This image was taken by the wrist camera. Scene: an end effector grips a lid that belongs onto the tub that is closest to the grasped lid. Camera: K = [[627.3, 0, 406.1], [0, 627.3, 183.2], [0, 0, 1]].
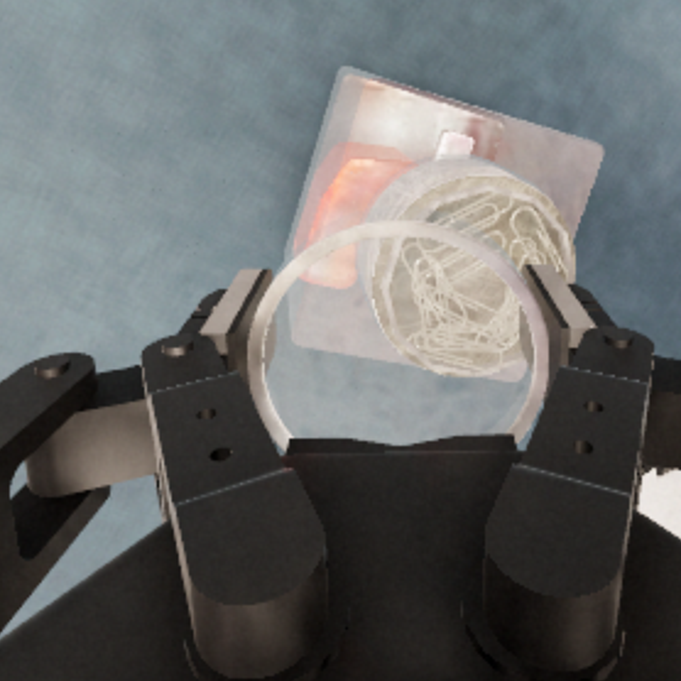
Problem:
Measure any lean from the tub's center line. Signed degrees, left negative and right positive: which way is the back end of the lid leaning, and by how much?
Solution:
-11°
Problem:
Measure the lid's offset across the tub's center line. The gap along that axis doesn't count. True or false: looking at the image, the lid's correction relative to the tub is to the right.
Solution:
True
